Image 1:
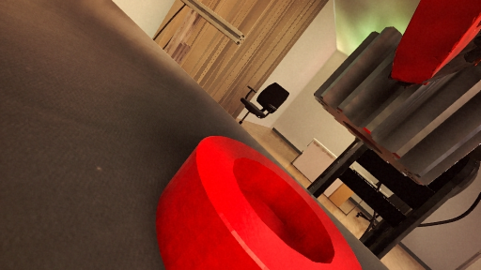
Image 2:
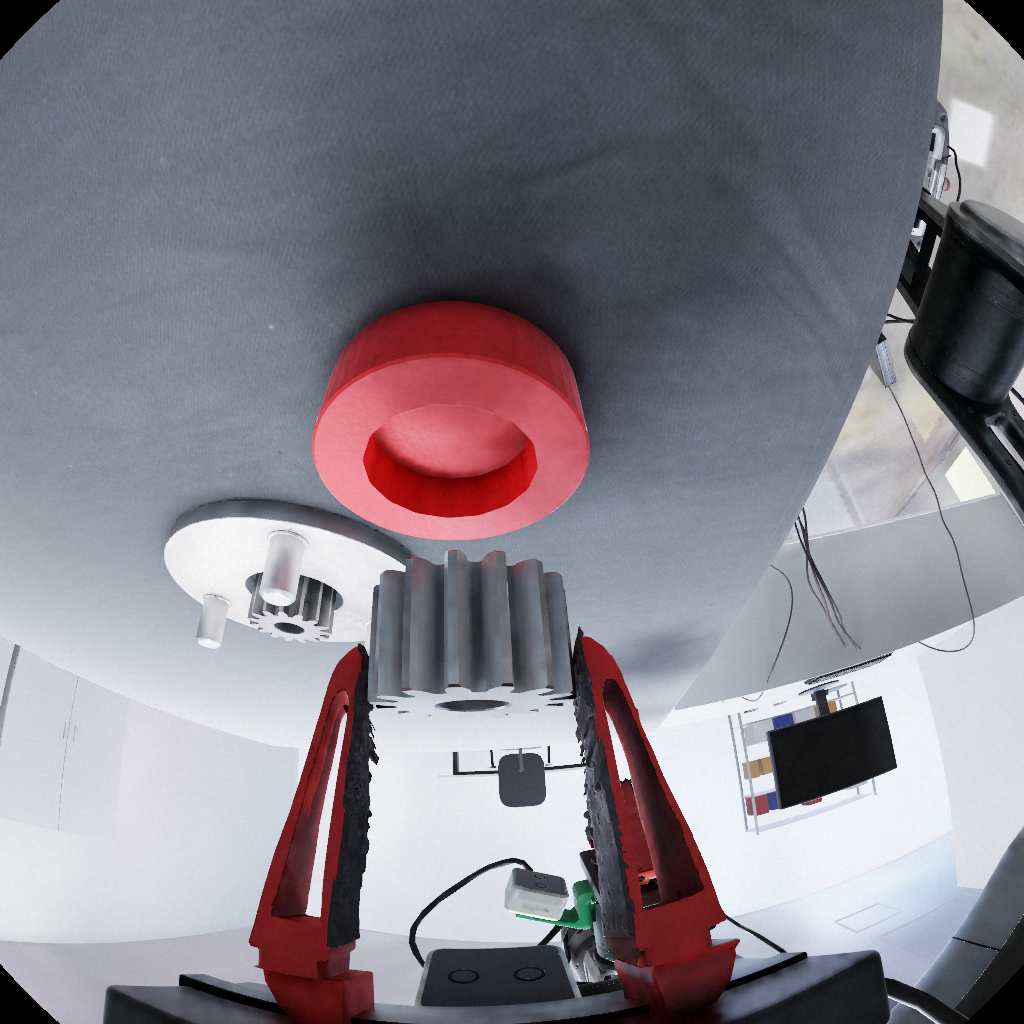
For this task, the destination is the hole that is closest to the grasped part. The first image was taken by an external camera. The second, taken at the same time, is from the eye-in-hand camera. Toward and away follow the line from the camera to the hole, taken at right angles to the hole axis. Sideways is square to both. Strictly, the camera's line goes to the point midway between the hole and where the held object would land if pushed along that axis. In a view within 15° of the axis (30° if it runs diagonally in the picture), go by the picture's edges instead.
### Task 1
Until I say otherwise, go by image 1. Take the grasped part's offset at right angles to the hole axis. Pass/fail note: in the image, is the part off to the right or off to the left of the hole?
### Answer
Off to the right
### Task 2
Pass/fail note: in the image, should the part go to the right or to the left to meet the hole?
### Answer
To the left
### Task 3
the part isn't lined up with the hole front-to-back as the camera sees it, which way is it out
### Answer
back, away from the camera
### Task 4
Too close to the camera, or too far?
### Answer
Too far.
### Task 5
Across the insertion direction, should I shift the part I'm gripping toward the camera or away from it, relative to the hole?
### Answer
I should shift it toward the camera.
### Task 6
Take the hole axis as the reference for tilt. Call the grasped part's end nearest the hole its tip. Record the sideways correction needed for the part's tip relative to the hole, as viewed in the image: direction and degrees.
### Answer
Right, 2°
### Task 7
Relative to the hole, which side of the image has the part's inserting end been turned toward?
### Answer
Left
